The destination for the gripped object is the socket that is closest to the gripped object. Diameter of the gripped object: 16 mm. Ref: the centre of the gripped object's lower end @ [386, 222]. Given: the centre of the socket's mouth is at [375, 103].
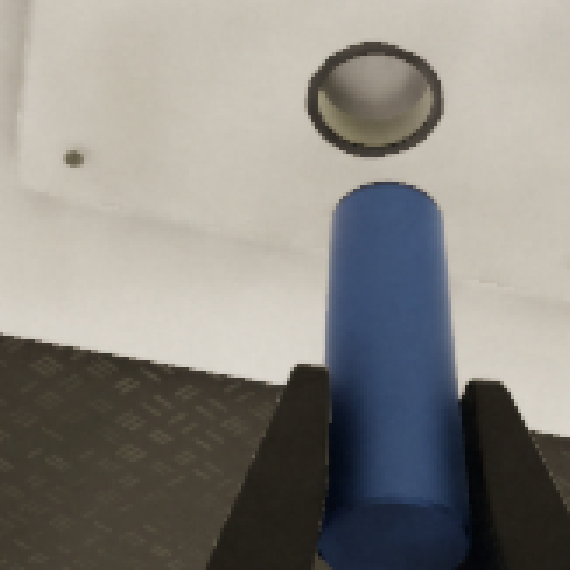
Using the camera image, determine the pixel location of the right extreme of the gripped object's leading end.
[443, 221]
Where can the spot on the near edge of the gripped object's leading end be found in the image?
[385, 178]
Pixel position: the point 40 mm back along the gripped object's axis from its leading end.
[391, 471]
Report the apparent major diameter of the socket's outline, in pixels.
115 px
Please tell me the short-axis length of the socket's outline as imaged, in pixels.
94 px
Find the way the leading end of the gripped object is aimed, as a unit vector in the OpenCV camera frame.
[0.01, -0.57, 0.82]
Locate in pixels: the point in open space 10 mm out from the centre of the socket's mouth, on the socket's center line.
[375, 141]
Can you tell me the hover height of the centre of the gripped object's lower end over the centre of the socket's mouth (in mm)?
24.3 mm
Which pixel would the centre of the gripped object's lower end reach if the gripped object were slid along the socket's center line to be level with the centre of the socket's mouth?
[383, 121]
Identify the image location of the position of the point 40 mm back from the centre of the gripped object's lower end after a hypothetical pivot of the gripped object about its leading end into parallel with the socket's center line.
[394, 470]
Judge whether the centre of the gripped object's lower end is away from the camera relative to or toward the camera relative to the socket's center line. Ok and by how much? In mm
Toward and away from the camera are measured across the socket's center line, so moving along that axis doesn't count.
Away, 3.7 mm
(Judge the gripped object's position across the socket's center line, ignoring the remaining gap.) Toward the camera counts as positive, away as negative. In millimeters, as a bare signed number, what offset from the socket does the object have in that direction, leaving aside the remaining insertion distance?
-3.7
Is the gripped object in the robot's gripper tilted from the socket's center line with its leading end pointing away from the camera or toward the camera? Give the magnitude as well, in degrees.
Toward, 0.2°
